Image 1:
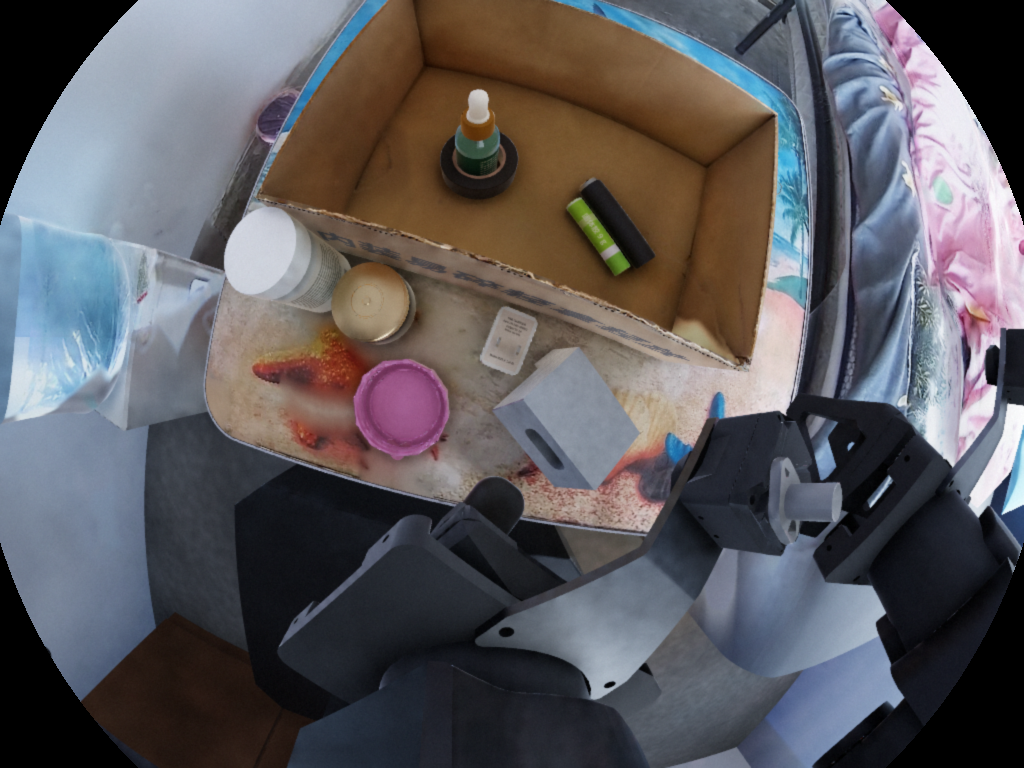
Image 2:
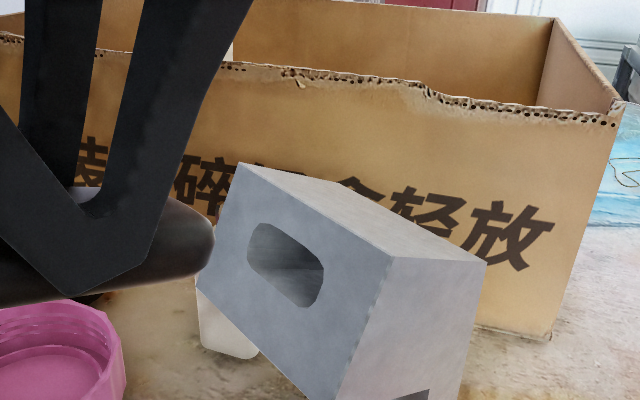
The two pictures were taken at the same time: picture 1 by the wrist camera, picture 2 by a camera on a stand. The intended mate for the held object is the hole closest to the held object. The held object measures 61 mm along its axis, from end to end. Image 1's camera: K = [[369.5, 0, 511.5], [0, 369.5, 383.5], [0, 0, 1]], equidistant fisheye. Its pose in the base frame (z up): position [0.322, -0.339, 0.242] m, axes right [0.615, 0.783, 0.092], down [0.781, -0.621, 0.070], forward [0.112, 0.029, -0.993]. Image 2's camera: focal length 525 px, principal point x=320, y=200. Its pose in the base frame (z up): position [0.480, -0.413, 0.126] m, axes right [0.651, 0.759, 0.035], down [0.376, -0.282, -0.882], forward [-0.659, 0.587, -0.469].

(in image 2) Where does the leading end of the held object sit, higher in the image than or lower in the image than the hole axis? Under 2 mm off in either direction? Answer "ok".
higher
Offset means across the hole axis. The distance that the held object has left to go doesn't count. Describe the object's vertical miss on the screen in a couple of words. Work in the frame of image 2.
Too far up
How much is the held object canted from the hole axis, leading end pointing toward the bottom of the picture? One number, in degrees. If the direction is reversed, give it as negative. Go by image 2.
-7
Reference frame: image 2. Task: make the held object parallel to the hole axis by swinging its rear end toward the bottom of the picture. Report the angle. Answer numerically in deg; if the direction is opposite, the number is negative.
-7
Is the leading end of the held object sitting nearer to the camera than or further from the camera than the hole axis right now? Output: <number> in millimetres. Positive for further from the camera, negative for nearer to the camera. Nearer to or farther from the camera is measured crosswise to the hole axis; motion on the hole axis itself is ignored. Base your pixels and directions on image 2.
-0.3
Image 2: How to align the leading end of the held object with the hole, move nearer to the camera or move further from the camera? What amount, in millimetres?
0.3 mm further
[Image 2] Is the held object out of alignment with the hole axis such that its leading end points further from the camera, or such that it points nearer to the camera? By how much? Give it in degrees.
8 degrees further
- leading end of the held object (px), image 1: x=511, y=483
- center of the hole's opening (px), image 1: x=545, y=449
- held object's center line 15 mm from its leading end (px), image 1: x=494, y=506
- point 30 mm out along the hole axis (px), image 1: x=508, y=487
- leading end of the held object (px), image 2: x=193, y=228
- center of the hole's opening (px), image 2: x=282, y=262
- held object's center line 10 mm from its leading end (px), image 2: x=157, y=231
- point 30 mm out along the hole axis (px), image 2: x=188, y=258
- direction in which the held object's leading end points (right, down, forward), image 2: [0.57, 0.00, 0.82]
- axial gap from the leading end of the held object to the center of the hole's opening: 29.6 mm
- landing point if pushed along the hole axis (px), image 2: x=285, y=236
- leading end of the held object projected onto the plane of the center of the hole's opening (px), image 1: x=548, y=446
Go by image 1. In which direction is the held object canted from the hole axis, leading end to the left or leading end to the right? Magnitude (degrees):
8 degrees left
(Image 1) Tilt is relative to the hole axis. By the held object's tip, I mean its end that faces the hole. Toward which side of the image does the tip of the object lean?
Left
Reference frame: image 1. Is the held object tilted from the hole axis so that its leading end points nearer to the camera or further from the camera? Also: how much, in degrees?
6 degrees nearer
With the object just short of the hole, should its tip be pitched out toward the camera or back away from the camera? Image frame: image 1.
Back away from the camera
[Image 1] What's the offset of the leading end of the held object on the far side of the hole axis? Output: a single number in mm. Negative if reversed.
-7.0
